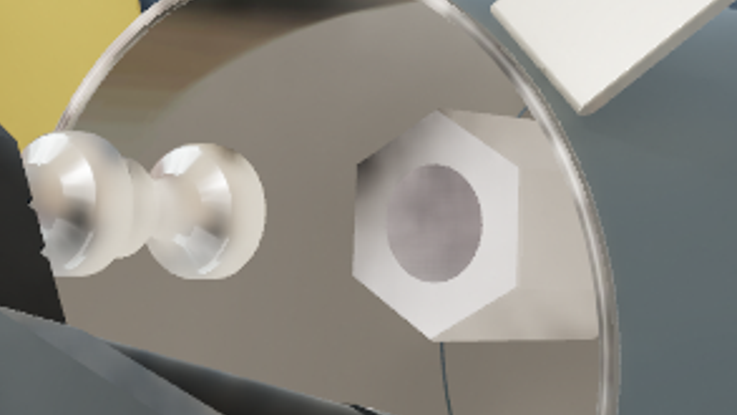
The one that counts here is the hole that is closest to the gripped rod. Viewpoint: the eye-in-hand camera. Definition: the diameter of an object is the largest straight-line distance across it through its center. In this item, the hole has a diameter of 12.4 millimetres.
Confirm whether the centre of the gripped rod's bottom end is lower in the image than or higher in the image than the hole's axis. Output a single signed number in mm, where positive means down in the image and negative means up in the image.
0.1
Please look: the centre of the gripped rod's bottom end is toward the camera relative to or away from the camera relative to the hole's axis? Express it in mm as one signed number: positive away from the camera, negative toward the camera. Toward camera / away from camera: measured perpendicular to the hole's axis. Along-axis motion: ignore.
-9.3
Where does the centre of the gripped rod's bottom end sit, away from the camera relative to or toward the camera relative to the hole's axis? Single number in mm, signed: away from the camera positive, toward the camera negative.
-9.3
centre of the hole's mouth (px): [433, 223]
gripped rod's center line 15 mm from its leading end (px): [97, 205]
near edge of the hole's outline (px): [482, 226]
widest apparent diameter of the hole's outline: 118 px
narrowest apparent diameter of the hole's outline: 96 px
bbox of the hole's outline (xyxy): [386, 164, 482, 282]
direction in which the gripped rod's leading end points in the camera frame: [0.71, 0.12, 0.70]
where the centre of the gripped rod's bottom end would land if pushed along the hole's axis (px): [507, 229]
